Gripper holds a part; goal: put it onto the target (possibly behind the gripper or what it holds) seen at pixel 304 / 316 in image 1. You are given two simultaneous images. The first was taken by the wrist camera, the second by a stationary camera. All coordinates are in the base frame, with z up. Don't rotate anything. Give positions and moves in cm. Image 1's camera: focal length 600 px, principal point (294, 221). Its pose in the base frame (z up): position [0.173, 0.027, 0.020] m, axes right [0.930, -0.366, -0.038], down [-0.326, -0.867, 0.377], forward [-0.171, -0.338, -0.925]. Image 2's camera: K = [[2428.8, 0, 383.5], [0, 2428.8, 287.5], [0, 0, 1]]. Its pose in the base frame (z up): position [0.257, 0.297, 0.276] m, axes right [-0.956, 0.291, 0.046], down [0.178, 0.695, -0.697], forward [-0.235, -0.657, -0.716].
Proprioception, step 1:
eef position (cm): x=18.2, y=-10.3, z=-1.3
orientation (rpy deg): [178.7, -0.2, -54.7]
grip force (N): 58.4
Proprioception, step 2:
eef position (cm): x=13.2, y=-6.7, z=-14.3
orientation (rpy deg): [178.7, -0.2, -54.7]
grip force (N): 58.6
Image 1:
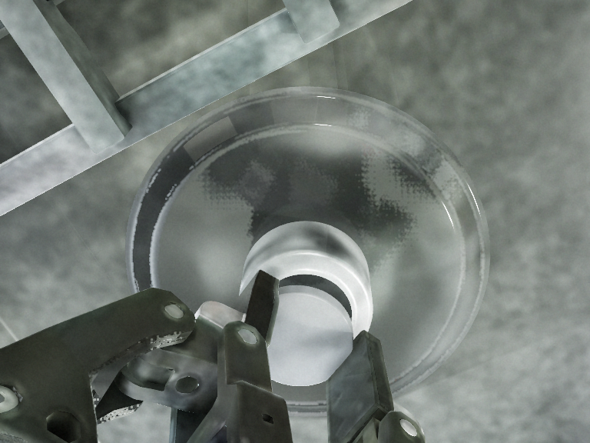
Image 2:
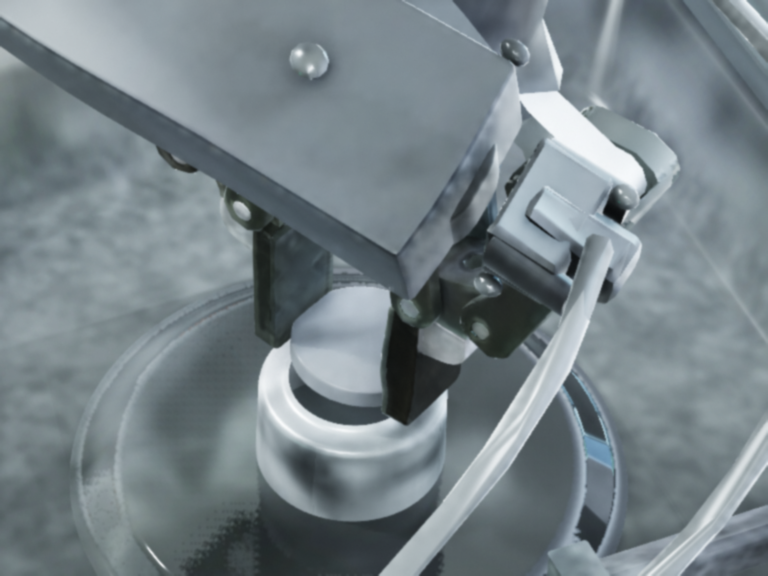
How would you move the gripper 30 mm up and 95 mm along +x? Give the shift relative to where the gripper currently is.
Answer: x=9.5, y=0.0, z=3.0

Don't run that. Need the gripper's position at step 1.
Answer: x=18.2, y=-10.3, z=-1.3

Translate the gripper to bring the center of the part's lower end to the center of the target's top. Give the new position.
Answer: x=13.4, y=-6.5, z=-14.8

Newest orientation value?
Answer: [178.7, -0.2, -54.7]
